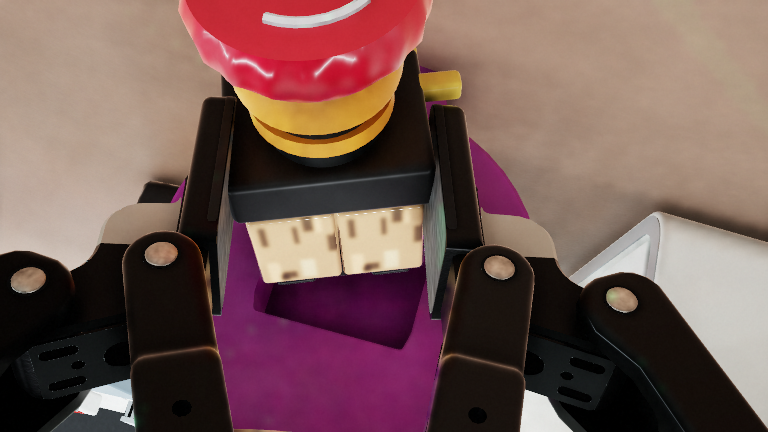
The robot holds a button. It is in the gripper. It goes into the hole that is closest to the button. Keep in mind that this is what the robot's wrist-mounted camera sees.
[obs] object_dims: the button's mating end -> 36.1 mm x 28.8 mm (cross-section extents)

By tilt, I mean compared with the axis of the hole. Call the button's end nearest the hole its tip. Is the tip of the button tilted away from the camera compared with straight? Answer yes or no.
no
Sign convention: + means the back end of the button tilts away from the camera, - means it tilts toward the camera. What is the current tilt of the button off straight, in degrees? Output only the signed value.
+10
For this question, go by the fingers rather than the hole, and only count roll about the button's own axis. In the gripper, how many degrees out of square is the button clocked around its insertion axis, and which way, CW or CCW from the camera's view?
6° CCW
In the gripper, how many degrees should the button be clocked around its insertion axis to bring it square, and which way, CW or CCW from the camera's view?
6° CW
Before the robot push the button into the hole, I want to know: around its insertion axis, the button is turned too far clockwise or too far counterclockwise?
Too far counterclockwise
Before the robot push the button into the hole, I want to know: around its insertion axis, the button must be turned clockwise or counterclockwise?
Clockwise
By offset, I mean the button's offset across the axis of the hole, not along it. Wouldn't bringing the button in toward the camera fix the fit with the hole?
Yes
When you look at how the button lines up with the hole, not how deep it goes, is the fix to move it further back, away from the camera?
No
